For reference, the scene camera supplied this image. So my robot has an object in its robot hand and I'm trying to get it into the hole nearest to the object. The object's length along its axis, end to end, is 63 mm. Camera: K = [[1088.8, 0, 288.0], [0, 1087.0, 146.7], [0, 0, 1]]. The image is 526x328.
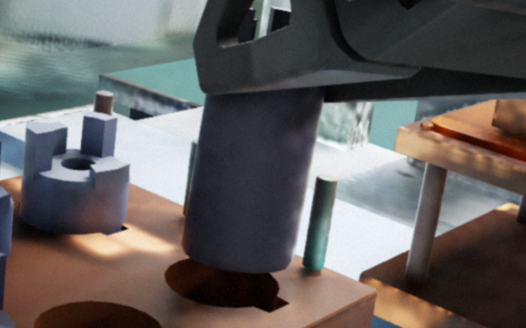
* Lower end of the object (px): [235, 255]
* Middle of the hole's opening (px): [229, 283]
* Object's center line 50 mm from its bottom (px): [269, 62]
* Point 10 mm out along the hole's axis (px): [234, 247]
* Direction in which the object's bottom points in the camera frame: [-0.18, 0.97, 0.18]
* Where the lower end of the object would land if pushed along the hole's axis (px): [231, 279]

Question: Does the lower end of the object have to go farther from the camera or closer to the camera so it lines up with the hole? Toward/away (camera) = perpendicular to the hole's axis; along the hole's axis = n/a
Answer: Closer

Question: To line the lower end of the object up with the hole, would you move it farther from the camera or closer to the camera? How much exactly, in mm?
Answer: Closer, 2.7 mm

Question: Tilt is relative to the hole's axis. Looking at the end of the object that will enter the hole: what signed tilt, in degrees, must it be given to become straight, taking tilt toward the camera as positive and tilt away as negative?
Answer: -7°

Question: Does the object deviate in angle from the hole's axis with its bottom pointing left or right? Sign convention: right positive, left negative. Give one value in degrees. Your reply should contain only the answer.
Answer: -2

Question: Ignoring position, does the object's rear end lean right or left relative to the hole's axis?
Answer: Right
